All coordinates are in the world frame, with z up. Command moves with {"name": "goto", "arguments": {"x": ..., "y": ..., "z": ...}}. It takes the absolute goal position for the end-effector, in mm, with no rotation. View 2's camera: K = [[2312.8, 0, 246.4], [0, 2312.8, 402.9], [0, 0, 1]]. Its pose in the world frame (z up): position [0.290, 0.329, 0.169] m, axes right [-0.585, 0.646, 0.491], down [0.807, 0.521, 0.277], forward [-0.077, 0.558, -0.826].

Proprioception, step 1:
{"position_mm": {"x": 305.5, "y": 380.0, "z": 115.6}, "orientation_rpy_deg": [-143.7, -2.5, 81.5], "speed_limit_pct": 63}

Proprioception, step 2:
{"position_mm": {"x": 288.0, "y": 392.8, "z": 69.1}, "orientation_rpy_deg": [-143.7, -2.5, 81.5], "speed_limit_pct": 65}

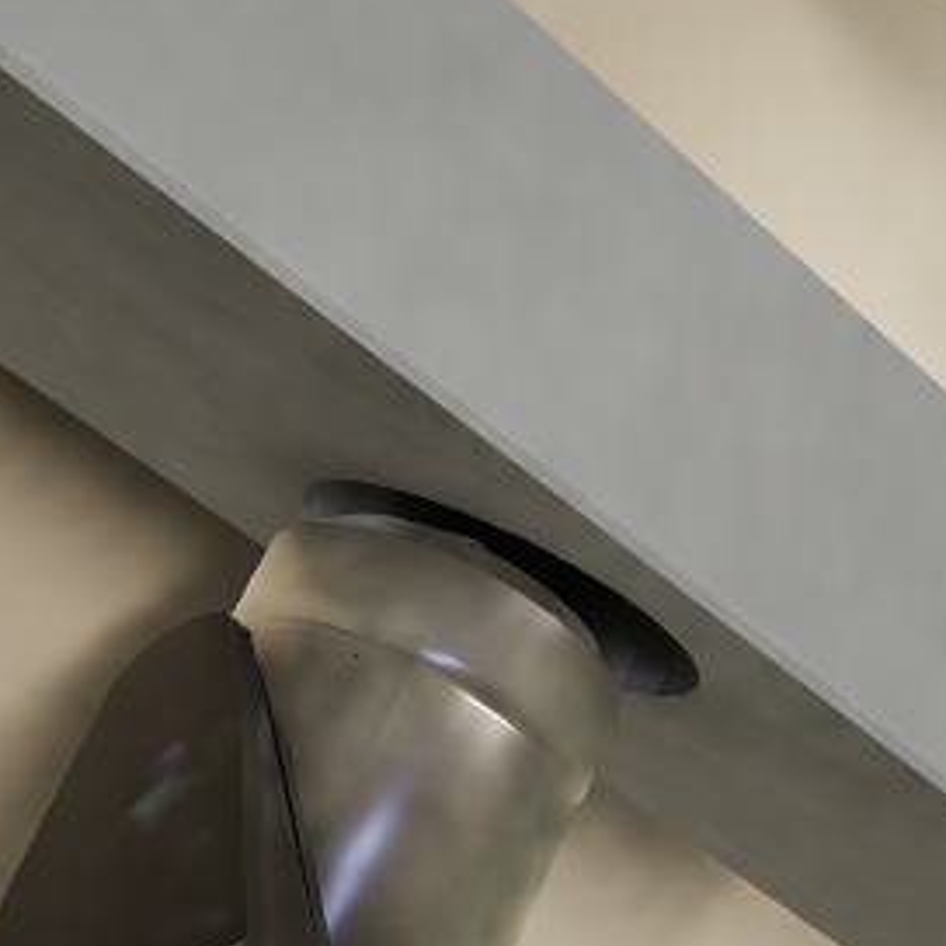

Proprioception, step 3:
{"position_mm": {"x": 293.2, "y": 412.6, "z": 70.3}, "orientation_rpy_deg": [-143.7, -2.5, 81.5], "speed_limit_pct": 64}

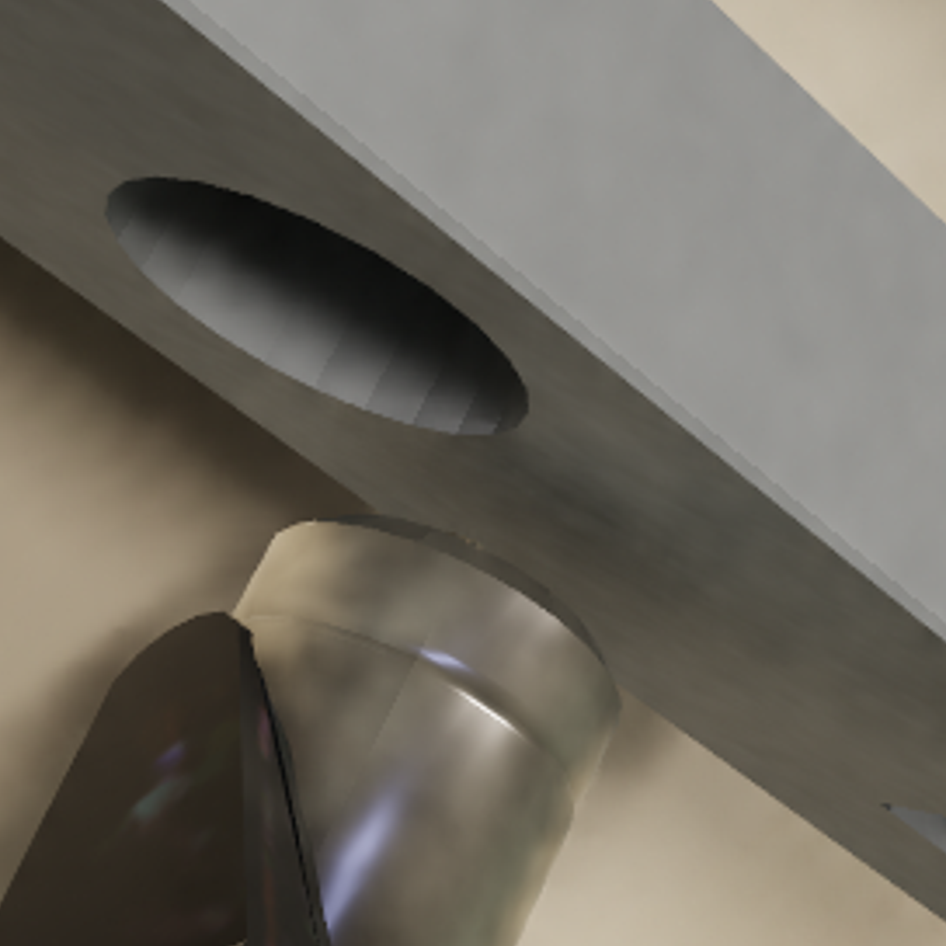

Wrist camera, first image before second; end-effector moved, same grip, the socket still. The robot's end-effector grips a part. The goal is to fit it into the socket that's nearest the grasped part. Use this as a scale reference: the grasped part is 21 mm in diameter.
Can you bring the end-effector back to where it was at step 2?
{"name": "goto", "arguments": {"x": 288.0, "y": 392.8, "z": 69.1}}
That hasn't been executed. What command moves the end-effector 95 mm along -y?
{"name": "goto", "arguments": {"x": 293.2, "y": 317.6, "z": 70.3}}
